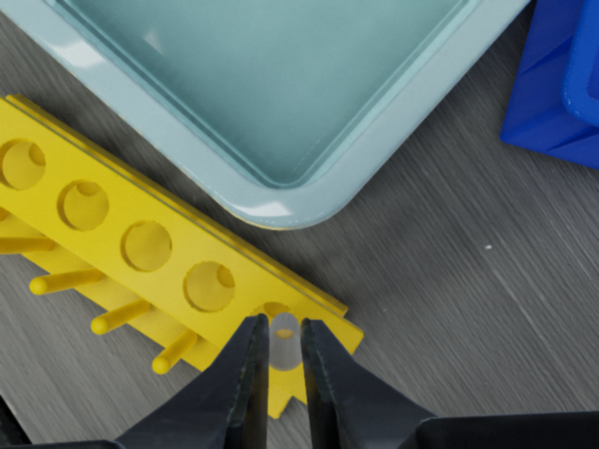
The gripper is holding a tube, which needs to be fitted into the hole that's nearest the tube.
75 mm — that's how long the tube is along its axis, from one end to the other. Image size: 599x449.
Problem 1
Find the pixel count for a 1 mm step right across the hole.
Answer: 2.4

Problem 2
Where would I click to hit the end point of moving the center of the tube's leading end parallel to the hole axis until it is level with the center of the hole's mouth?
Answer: x=284, y=323

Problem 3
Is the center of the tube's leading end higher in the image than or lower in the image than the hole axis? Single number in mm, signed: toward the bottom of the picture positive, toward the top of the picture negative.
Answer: -2

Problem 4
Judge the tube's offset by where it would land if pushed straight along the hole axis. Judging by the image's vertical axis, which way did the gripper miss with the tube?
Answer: Up

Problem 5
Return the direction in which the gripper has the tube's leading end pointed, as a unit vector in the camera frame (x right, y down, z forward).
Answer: [-0.03, 0.11, 0.99]

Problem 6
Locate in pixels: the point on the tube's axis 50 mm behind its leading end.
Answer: x=284, y=338

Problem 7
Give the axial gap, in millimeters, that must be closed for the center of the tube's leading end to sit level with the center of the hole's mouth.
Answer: Can't tell exactly from nearly end-on: roughly 0 to 20 mm. A look from the side would help.

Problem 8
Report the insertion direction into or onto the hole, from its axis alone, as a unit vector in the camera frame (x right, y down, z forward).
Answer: [-0.02, 0.03, 1.00]

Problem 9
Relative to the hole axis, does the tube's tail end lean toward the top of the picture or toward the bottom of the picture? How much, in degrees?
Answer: up, 5°

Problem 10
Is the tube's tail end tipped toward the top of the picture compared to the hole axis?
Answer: yes

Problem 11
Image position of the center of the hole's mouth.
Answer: x=272, y=328

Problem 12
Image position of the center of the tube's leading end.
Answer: x=284, y=325
